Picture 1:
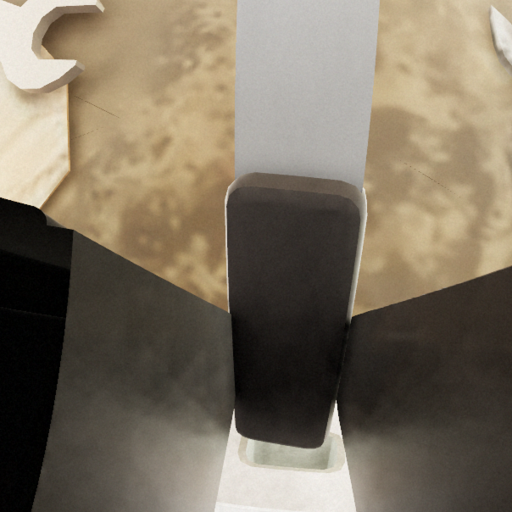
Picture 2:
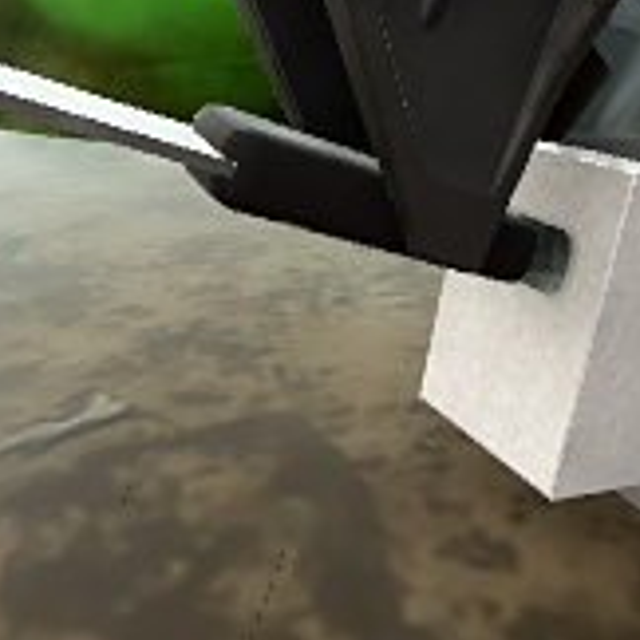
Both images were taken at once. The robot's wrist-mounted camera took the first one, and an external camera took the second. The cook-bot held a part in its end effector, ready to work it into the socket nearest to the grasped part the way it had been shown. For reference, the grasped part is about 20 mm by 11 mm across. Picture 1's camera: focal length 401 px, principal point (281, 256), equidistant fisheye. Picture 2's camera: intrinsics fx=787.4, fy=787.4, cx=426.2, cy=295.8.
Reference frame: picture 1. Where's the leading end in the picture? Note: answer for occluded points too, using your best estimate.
(282, 430)

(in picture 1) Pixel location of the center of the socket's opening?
(292, 448)

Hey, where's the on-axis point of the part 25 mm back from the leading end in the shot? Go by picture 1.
(288, 345)

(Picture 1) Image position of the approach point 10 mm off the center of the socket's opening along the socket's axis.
(295, 417)

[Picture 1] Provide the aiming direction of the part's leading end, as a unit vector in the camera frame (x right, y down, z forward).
[-0.04, 0.88, 0.47]

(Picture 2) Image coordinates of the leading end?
(507, 242)

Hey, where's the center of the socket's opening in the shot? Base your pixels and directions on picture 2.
(528, 251)

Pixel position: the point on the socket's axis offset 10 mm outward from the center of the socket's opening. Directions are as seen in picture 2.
(486, 248)

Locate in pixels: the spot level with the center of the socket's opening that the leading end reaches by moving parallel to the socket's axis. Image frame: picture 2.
(540, 245)

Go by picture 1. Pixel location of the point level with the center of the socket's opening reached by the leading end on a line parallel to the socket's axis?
(280, 453)

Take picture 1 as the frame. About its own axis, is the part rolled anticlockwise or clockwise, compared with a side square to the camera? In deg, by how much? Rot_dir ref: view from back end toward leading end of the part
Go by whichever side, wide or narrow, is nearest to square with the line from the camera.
clockwise, 7.3 degrees

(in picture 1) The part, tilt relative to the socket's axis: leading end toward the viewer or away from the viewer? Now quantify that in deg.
away, 10.0 degrees

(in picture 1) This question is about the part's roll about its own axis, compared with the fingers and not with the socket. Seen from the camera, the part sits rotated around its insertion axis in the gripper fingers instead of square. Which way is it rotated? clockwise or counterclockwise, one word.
clockwise

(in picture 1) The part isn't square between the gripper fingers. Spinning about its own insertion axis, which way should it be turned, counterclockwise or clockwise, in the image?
counterclockwise

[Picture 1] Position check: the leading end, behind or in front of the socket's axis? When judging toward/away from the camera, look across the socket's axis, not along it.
in front

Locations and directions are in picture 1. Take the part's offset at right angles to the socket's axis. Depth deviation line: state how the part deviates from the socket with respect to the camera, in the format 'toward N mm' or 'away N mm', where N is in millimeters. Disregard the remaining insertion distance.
toward 2 mm

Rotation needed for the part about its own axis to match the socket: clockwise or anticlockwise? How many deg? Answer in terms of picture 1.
anticlockwise, 5.3 degrees

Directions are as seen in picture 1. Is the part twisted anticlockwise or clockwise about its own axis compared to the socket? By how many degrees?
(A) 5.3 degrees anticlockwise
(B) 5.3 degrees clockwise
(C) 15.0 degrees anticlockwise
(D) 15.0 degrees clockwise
B

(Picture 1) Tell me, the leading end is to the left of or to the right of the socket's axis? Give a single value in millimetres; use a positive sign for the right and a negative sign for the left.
-3

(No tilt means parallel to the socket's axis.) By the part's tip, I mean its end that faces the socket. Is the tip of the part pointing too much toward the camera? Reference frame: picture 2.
No
